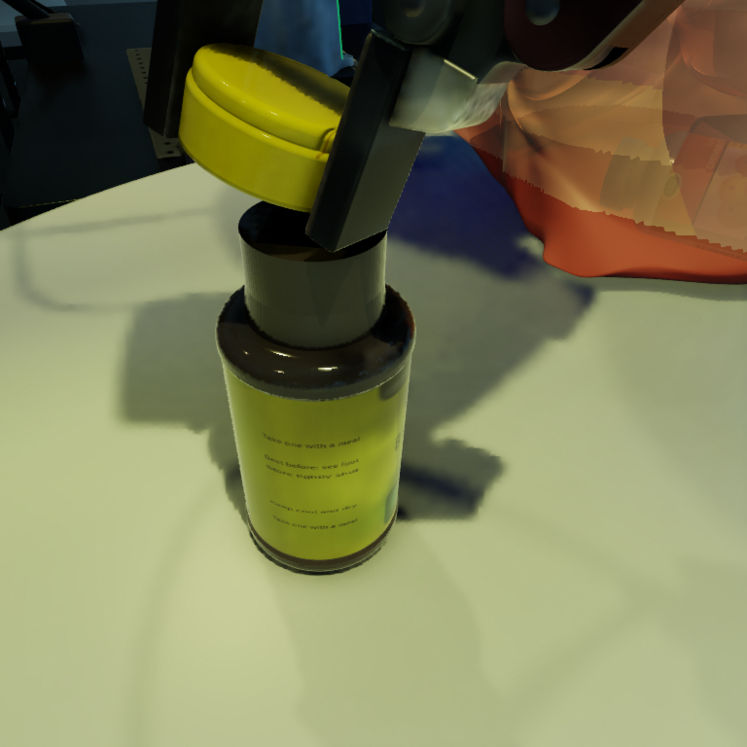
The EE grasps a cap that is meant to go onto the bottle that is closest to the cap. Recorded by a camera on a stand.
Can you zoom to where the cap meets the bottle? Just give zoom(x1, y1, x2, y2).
zoom(50, 0, 470, 420)
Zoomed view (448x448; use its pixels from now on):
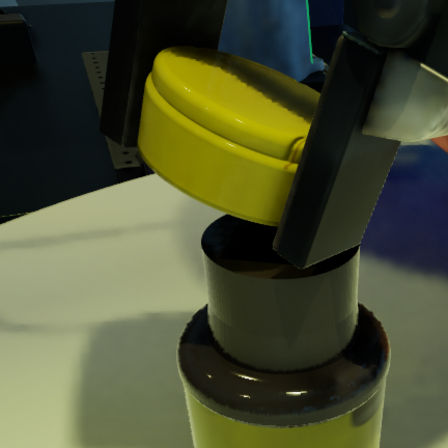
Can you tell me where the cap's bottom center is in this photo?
(241, 172)
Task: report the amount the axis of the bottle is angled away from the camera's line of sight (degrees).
63
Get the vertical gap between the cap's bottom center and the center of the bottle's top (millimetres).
12.2
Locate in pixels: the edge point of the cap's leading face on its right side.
(334, 203)
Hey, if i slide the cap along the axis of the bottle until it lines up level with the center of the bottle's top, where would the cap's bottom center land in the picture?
(246, 229)
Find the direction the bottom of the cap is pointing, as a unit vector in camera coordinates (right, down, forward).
[-0.37, 0.72, 0.59]
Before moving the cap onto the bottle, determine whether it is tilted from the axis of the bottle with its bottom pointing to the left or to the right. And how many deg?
21° left
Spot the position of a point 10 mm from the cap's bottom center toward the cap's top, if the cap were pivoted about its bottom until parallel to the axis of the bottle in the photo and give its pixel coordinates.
(237, 120)
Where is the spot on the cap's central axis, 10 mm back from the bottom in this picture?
(255, 124)
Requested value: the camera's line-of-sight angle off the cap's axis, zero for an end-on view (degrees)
69
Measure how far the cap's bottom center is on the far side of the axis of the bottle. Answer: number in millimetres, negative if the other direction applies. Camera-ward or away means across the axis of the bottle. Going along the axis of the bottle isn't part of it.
4.1
